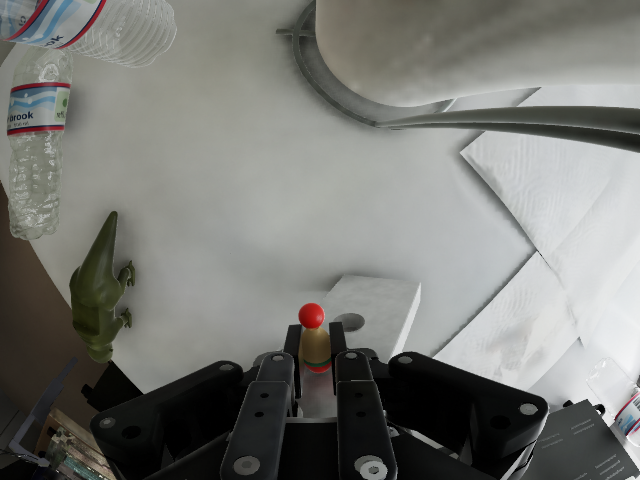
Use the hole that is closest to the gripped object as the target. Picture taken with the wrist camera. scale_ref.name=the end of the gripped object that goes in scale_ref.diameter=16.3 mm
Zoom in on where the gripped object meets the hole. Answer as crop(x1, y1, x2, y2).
crop(240, 230, 410, 400)
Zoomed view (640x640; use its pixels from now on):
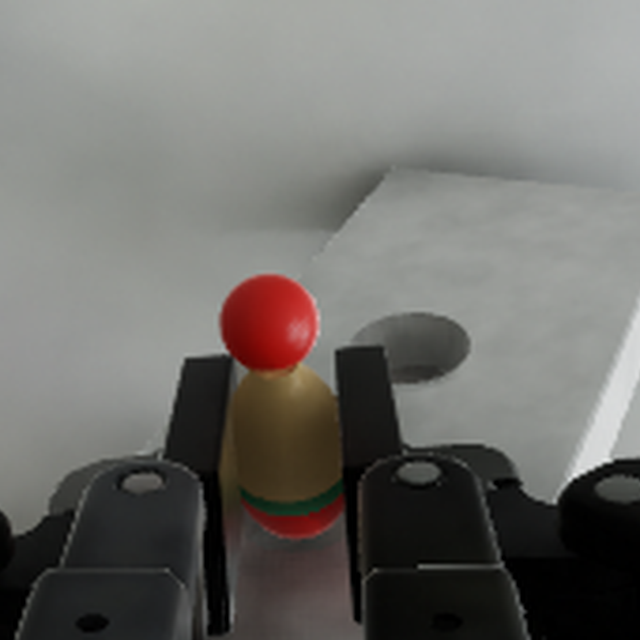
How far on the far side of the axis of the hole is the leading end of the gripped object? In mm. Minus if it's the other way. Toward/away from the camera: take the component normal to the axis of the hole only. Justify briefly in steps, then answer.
Leading end at (298, 505), hole at (301, 501)
Gap along the axis ≈ 5.7 mm
Pushed straight in, it lands at (303, 534)
Its miss has a component of 33.5 px toward the camera
Scale that way ≈ 4.71 px/mm
Offset = 33.5 / 4.71 = 7.1 mm
Final answer: -7.1
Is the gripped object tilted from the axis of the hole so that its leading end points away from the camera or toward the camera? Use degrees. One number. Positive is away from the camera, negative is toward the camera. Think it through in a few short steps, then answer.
If it were straight, the gripped object would be seen about 47° from end-on
It's seen about 38° from end-on
Its rear end leans 47 - 38 = 9° toward the camera, so its leading end points away from the camera
Final answer: 9
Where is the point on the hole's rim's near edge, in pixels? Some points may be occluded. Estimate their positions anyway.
(310, 550)
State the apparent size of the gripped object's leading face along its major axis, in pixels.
96 px
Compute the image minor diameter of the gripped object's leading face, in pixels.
73 px
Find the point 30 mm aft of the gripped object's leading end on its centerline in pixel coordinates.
(273, 353)
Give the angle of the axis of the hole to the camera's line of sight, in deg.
47°
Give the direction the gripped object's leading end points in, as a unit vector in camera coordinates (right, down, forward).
[0.10, 0.87, 0.48]
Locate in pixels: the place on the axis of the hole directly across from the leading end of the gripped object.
(296, 472)
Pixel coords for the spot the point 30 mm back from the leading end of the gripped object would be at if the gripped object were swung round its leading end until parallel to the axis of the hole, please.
(269, 329)
